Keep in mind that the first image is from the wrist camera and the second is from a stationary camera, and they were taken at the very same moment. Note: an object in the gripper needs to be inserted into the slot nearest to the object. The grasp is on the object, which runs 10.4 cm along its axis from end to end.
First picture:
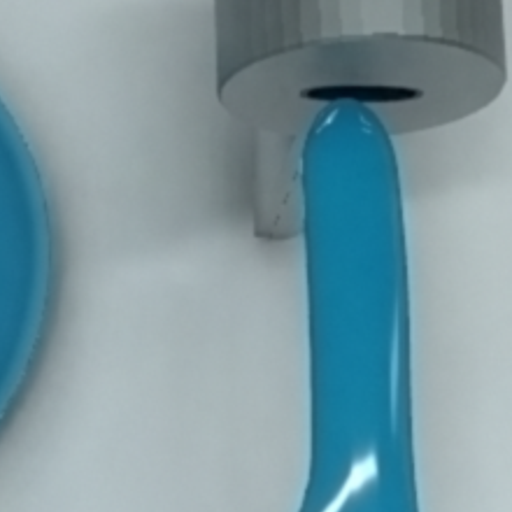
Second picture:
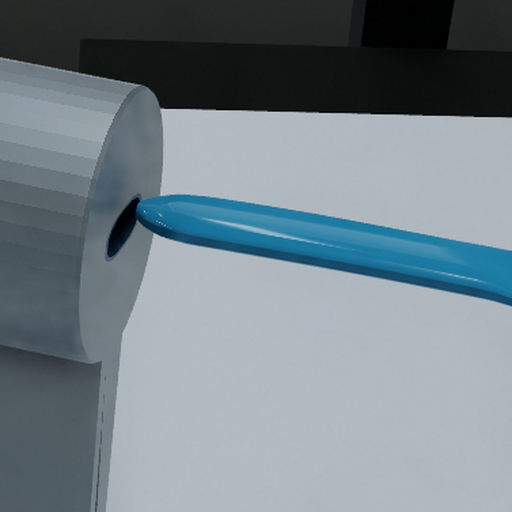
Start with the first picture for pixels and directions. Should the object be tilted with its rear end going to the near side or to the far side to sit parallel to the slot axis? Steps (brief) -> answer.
If it were straight, the object would be seen about 71° from end-on
It's seen about 69° from end-on
Its rear end leans 71 - 69 = 2° to the near side, so its leading end points to the far side
Final answer: Far side
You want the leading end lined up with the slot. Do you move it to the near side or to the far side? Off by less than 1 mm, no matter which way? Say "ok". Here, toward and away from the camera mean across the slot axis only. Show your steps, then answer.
The first picture: leading end at (345, 101), slot at (361, 94)
The second picture: leading end at (138, 209), slot at (124, 226)
Let g be the gap along the axis, d the offset away from the first picture's camera, and s the offset to the right in the first picture
s ≈ -2.0 mm
In the first picture it looks 0.8 mm out along the axis: 0.94 g + 0.34 d = 0.8
In the second picture it looks -2.5 mm across the axis (down is positive): 0.79 d - 0.62 s = -2.5
Solving: g = 2.6 mm, d = -4.7 mm
Final answer: Far side
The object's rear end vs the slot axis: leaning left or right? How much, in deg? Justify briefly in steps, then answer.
Leading end at (345, 101)
30 mm back along its center line: (357, 342)
If it were straight, that would be at (357, 344)
The difference has a component of 0.1 px left
At about 8.5 px/mm, that's 0.1 / 8.5 = 0.0 mm
Its rear end leans asin(0.0 / 30) = 0° that way
Final answer: 0°
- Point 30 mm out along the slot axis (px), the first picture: (373, 329)
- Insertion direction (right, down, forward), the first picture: [-0.04, -0.98, 0.17]
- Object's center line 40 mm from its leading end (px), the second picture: (453, 265)
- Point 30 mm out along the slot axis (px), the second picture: (351, 273)
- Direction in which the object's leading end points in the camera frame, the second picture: [-0.98, -0.18, 0.11]
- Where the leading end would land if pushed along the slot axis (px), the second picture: (119, 205)
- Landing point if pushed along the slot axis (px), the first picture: (345, 81)
